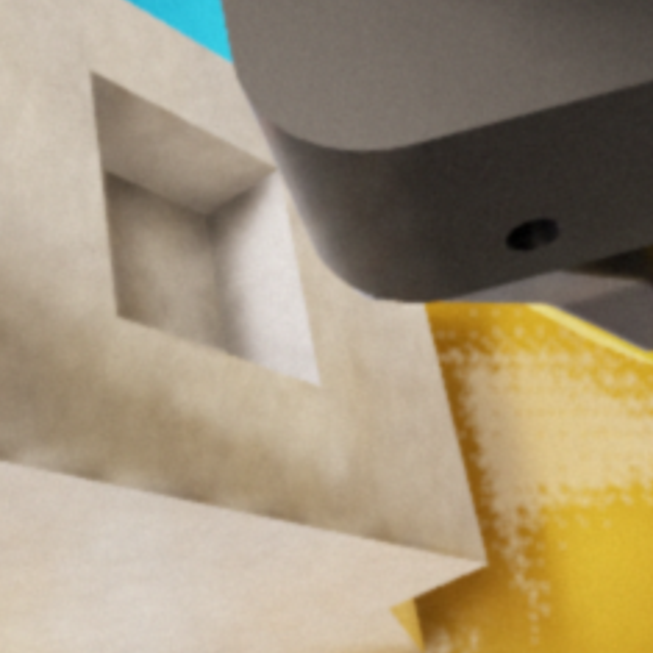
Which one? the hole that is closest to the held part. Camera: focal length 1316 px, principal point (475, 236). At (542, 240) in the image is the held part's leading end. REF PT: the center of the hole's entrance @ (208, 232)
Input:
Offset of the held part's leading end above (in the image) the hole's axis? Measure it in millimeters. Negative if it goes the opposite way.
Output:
-21.9

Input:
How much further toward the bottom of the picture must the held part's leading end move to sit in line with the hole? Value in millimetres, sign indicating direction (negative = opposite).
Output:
-21.9

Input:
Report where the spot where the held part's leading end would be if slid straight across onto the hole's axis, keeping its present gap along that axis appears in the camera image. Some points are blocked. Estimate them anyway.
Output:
(422, 98)

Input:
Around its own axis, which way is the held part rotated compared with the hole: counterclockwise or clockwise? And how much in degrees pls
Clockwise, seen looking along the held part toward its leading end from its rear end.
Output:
clockwise, 1°

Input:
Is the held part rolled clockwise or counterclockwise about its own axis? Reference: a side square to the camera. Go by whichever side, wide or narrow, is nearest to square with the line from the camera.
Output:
clockwise

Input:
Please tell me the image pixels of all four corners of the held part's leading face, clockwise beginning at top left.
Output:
(455, 111), (568, 188), (625, 364), (510, 305)

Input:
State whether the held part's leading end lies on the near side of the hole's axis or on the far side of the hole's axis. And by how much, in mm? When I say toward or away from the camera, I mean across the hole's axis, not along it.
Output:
far side, 10.7 mm

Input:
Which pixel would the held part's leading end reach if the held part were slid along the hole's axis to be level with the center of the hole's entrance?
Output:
(332, 355)

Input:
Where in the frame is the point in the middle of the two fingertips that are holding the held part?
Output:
(651, 208)

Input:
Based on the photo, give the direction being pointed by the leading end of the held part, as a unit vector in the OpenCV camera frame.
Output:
[-0.80, 0.46, 0.39]
